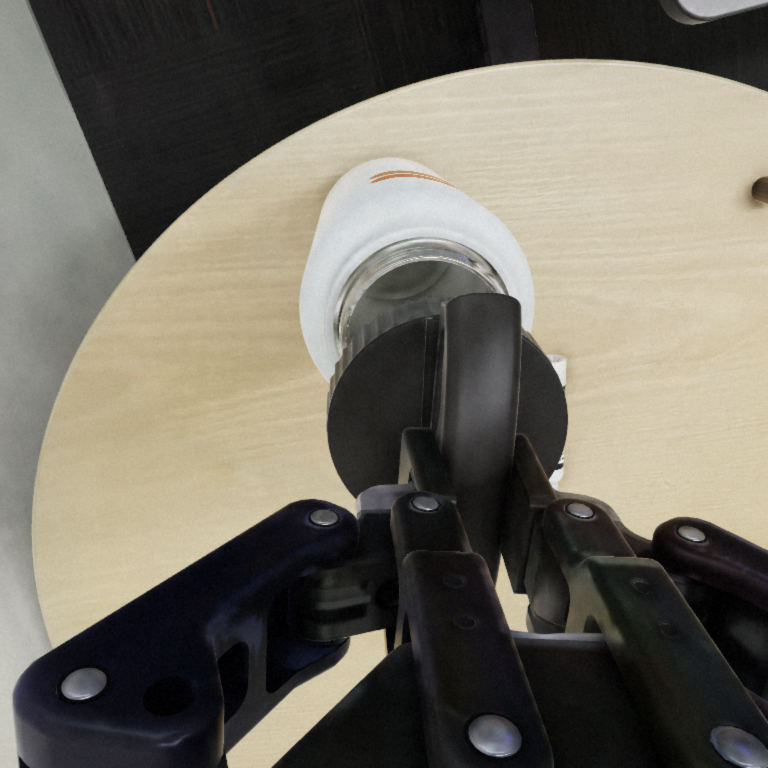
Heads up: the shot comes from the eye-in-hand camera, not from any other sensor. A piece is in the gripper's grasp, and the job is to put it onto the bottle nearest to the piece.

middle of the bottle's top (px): (427, 340)
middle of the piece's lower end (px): (440, 404)
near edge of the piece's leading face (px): (404, 300)
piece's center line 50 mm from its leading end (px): (463, 480)
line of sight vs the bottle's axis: 19°
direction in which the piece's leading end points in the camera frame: [-0.04, -0.34, 0.94]
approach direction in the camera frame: [-0.05, -0.36, 0.93]
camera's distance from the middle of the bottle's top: 23.6 cm
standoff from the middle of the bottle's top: 25.3 mm
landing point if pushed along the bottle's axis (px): (430, 375)
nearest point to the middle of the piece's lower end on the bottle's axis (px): (436, 366)

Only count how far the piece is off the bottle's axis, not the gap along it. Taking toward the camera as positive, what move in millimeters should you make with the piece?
12.2 mm

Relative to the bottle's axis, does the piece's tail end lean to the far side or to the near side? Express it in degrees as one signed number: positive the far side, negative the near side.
-1

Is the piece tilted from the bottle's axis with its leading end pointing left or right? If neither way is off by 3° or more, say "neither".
neither
